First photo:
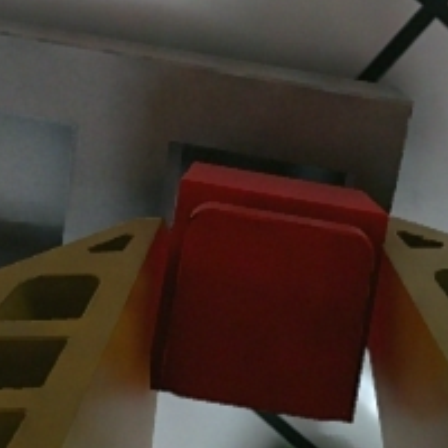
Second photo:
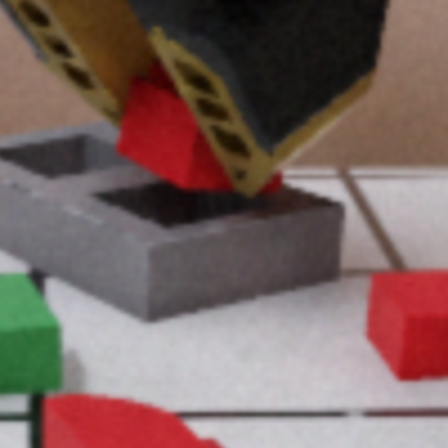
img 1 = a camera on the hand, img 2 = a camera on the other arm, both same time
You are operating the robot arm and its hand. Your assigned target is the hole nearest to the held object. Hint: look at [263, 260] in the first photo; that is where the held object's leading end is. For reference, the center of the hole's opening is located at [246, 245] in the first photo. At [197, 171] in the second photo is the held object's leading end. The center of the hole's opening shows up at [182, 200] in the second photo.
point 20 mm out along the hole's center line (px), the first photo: [232, 298]
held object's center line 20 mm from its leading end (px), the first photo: [267, 304]
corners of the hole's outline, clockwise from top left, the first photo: [169, 140], [356, 174], [321, 346], [145, 310]
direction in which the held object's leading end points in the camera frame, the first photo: [-0.01, 0.00, 1.00]
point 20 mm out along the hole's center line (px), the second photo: [185, 120]
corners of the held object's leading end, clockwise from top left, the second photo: [115, 151], [209, 155], [280, 191], [183, 189]
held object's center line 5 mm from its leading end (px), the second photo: [201, 152]
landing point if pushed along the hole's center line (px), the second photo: [195, 202]
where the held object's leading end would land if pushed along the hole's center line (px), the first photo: [267, 242]
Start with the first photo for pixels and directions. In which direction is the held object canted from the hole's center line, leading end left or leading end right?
left
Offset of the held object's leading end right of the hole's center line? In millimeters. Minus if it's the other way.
4
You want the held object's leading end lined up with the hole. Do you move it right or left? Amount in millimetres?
left, 4 mm
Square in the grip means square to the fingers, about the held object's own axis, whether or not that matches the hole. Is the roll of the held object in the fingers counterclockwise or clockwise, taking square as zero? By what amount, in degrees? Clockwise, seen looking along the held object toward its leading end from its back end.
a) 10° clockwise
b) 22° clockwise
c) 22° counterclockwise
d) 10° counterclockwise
a
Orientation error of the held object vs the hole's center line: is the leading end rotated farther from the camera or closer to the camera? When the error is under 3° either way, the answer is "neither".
farther
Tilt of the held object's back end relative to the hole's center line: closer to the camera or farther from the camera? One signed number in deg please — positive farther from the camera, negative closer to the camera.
-10
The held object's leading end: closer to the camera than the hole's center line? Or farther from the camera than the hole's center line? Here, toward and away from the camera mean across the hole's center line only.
closer
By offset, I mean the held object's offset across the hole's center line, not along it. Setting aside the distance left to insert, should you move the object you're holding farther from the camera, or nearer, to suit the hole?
Farther
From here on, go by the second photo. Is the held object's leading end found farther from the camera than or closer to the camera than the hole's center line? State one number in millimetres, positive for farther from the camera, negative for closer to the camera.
-2
